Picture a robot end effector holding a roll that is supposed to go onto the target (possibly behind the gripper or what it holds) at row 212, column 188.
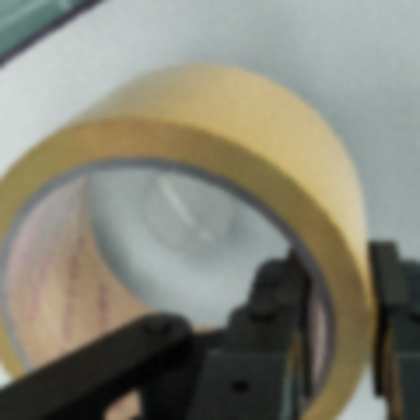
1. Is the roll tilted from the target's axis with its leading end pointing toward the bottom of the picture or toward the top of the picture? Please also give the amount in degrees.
up, 9 degrees

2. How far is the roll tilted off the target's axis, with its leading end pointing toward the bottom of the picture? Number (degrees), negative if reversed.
-9

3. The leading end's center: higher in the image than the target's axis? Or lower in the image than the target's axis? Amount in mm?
0 mm

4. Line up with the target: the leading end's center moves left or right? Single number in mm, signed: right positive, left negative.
-5

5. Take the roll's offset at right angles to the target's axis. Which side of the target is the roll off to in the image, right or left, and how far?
Right, 5 mm

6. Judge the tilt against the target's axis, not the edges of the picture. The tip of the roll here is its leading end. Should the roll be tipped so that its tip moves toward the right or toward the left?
Its tip should move toward the left.

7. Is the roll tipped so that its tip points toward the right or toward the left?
Its tip points toward the right.
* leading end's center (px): [204, 221]
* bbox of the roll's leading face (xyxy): [58, 62, 365, 352]
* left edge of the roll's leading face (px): [59, 217]

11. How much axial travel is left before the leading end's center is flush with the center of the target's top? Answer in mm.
Unclear from nearly end-on: probably 0 to 19 mm. A side view would settle it.
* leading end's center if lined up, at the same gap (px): [188, 224]
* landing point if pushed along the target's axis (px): [203, 209]
